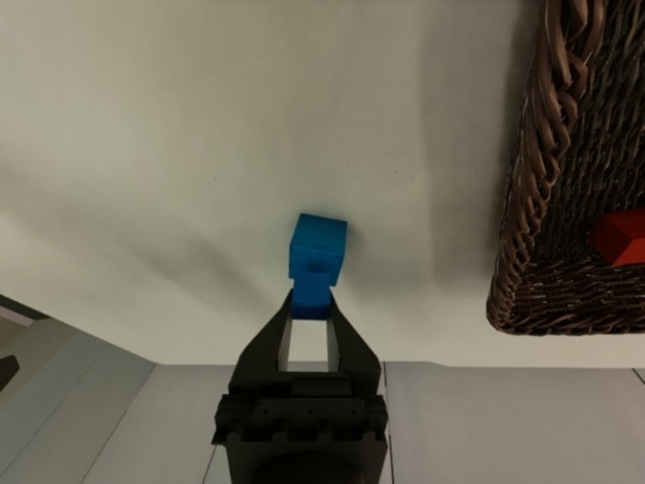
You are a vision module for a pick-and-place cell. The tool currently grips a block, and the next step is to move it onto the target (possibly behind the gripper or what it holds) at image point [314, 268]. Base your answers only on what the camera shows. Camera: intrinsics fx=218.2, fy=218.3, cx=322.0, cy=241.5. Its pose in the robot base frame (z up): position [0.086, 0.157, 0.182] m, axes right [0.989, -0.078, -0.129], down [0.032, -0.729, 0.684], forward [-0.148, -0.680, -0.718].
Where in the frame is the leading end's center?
[311, 282]
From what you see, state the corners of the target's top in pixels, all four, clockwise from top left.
[288, 245], [345, 255], [335, 287], [288, 278]
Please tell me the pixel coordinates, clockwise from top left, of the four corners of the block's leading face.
[294, 271], [329, 273], [325, 292], [294, 290]
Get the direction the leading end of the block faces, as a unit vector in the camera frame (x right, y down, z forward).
[-0.01, -0.69, 0.72]
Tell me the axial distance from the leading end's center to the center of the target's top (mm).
18
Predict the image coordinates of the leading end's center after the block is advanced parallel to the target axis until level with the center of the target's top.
[314, 266]
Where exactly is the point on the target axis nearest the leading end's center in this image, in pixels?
[311, 283]
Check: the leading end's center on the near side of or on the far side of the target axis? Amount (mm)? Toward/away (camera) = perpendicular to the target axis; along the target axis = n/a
2 mm to the near side
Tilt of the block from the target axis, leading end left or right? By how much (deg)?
8° left
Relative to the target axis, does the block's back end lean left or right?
Right
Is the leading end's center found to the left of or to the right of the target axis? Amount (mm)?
0 mm
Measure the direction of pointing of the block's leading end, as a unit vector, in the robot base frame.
[-0.14, 0.02, -0.99]
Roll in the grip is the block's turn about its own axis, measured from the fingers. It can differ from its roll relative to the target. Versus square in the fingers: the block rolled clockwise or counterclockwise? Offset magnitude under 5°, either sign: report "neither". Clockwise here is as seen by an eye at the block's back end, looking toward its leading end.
neither
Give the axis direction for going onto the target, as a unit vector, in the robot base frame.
[0.00, 0.00, -1.00]
